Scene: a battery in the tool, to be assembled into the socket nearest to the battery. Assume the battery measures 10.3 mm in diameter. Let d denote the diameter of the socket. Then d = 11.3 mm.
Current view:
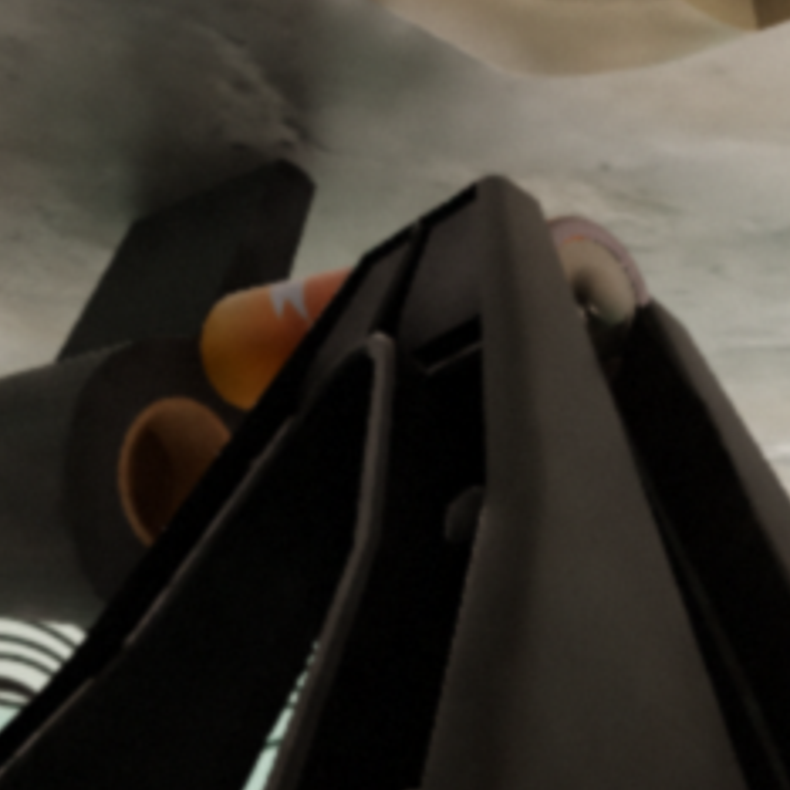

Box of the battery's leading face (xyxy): [197, 293, 291, 410]
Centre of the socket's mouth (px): (182, 477)
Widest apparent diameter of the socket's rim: 145 px
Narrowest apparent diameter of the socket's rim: 108 px
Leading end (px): (244, 350)
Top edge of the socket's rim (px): (171, 406)
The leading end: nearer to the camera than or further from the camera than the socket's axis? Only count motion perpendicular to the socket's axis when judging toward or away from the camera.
Further
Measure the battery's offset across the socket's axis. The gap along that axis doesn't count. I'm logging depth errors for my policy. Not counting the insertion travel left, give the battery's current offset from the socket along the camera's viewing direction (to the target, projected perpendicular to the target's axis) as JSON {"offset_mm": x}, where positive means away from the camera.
{"offset_mm": 8.5}
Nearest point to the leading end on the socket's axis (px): (188, 476)
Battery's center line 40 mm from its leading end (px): (557, 303)
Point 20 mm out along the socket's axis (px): (327, 464)
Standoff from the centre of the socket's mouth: 1.0 mm
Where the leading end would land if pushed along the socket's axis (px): (238, 352)
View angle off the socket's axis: 32.7°
